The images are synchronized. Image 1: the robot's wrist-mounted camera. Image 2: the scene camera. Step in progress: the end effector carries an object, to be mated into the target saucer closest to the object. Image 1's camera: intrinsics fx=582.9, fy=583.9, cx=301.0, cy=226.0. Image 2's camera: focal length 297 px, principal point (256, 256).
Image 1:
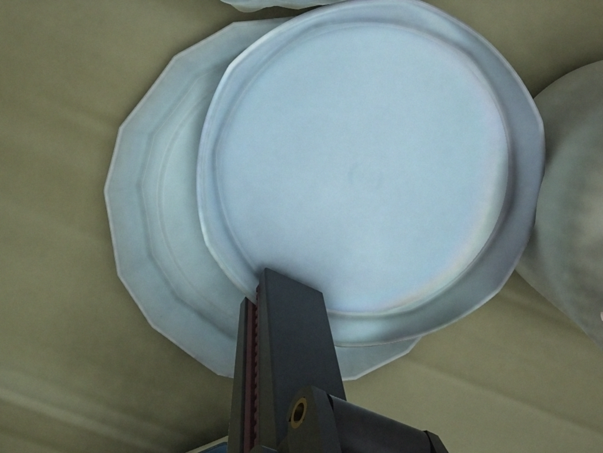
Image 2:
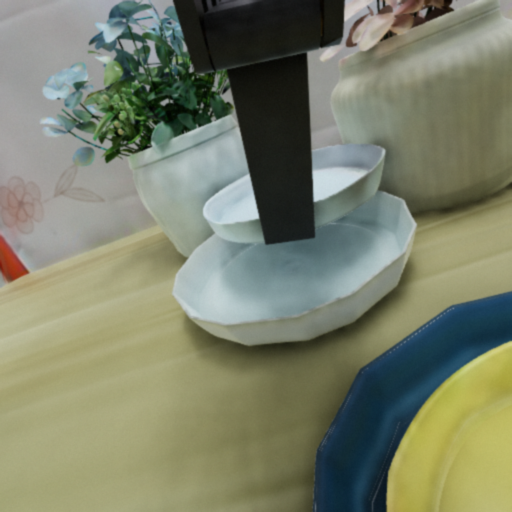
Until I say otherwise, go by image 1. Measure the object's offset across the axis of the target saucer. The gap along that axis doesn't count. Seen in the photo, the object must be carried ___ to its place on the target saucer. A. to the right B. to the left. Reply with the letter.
B
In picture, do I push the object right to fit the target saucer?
No
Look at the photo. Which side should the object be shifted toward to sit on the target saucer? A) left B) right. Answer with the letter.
A
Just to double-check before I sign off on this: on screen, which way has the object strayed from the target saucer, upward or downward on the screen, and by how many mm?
Upward, 15 mm
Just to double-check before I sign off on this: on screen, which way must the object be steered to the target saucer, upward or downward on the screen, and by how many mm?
Downward, 15 mm
